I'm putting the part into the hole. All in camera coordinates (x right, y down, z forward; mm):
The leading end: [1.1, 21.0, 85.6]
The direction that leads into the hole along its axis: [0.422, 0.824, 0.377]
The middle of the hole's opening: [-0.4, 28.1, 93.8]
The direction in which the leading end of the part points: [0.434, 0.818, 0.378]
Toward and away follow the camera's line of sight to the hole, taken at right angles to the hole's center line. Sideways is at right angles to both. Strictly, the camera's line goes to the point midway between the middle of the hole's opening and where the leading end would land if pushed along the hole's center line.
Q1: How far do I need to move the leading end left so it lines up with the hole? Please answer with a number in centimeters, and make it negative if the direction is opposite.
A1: 0.37
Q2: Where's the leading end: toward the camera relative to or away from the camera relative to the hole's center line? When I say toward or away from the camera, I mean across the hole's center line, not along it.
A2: Toward
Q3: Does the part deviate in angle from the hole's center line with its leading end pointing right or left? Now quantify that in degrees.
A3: Right, 1°
